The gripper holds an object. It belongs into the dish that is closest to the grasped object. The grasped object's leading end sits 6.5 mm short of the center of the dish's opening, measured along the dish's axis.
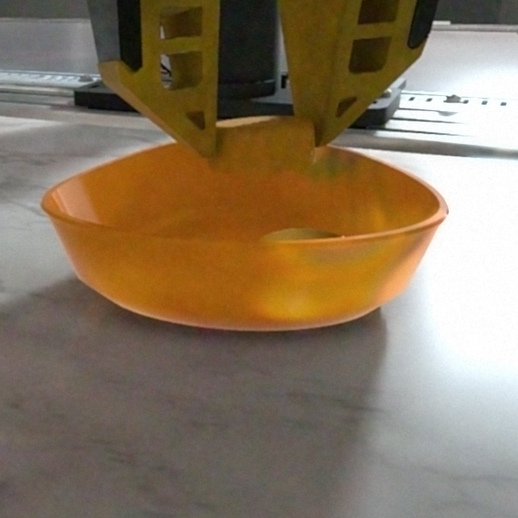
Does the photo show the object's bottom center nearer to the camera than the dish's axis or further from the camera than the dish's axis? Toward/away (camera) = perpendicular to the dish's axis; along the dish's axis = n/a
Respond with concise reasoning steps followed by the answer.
Bottom at [260, 164], dish at [238, 181]
Gap along the axis ≈ 6.5 mm
Pushed straight in, it lands at [259, 186]
Its miss has a component of 4.4 px nearer to the camera
Scale that way ≈ 1.03 px/mm
Offset = 4.4 / 1.03 = 4.3 mm
Answer: Nearer

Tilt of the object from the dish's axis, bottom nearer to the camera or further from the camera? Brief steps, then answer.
If it were straight, the object would be seen about 74° from end-on
It's seen about 81° from end-on
Its tail end leans 81 - 74 = 7° further from the camera, so its bottom points nearer to the camera
Answer: Nearer

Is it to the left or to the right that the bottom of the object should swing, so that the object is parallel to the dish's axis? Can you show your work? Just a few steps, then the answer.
Bottom at [260, 164]
10 mm back along its center line: [259, 129]
If it were straight, that would be at [261, 129]
The difference has a component of 2.7 px to the left
At about 3.63 px/mm, that's 2.7 / 3.63 = 0.7 mm
Its tail end leans asin(0.7 / 10) = 4° that way, so its bottom points to the right
Answer: Left

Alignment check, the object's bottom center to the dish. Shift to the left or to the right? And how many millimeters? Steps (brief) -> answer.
Bottom at [260, 164], dish at [238, 181]
Gap along the axis ≈ 6.5 mm
Pushed straight in, it lands at [259, 186]
Its miss has a component of 21.4 px to the right
Scale that way ≈ 3.49 px/mm
Offset = 21.4 / 3.49 = 6.1 mm
Answer: 6.1 mm left

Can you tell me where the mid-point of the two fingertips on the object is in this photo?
[258, 165]

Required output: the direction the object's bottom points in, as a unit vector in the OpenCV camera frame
[0.08, 0.97, 0.24]

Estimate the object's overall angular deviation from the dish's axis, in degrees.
8
